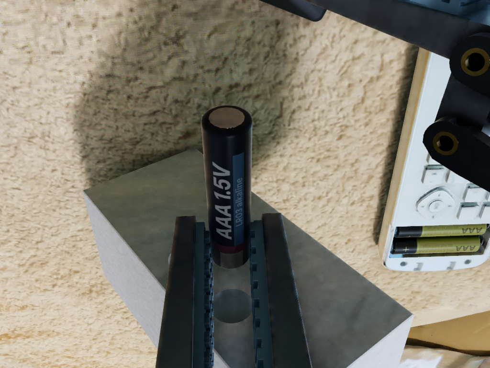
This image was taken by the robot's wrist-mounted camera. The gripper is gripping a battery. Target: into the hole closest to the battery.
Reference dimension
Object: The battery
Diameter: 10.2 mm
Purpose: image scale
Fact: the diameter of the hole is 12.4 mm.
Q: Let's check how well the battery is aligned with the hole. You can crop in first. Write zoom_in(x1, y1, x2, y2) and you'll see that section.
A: zoom_in(120, 120, 350, 350)
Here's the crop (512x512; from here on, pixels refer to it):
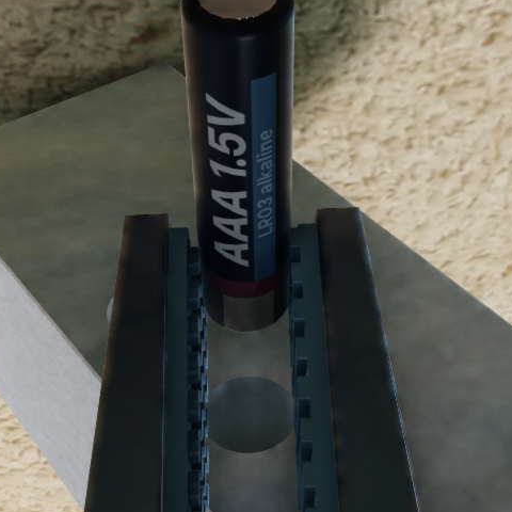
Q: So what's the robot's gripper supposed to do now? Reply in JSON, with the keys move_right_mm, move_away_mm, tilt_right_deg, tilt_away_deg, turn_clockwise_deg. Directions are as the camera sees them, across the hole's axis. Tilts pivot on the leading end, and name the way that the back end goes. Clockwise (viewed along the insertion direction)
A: {"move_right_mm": -0.2, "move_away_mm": 0.0, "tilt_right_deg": 0, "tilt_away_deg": 7, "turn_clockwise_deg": 0}
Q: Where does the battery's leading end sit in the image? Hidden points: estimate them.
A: (246, 305)
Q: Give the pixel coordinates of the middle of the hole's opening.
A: (248, 413)
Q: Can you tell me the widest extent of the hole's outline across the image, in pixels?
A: 96 px
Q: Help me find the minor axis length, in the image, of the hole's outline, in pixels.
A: 76 px
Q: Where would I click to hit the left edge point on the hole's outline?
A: (200, 415)
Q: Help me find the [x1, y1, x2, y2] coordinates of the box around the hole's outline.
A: [200, 376, 296, 452]
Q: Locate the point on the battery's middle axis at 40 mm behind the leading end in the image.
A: (238, 34)
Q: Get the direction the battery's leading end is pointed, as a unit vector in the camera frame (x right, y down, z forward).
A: [0.00, 0.73, 0.68]
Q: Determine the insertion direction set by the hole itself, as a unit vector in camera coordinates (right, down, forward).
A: [0.01, 0.81, 0.59]
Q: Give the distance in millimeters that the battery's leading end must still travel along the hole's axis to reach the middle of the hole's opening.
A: 19.3 mm
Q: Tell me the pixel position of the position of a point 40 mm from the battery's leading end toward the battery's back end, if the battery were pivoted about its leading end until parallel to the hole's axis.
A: (235, 5)
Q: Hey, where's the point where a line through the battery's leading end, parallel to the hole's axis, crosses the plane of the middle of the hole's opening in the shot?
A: (250, 413)
